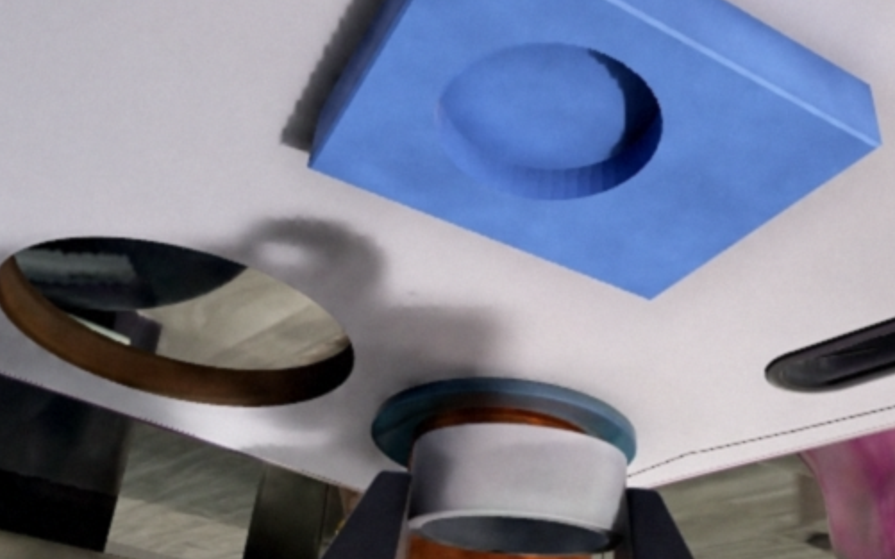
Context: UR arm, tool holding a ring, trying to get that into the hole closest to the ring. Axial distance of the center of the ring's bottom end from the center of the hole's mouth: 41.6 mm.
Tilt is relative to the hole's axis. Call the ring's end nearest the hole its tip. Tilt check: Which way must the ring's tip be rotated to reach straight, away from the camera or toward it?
The tip must be rotated 5° away from the camera.
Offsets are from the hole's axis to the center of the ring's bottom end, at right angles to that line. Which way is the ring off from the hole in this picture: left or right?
left
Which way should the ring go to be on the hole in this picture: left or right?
right
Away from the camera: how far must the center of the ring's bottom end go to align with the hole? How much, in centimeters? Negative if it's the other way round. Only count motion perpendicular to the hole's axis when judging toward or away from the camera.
-1.52
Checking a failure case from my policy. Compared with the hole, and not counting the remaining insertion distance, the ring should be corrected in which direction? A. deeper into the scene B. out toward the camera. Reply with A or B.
B
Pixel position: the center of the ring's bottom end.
(520, 455)
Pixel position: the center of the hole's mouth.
(547, 130)
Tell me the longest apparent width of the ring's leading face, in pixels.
213
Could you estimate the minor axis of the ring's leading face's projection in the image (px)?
58
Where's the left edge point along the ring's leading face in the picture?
(414, 447)
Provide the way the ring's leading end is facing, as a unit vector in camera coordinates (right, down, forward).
[0.07, -0.90, 0.44]
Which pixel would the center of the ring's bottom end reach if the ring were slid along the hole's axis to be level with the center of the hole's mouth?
(537, 197)
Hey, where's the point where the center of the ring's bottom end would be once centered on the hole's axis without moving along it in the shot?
(530, 407)
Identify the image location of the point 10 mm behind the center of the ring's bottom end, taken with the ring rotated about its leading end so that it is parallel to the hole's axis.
(514, 533)
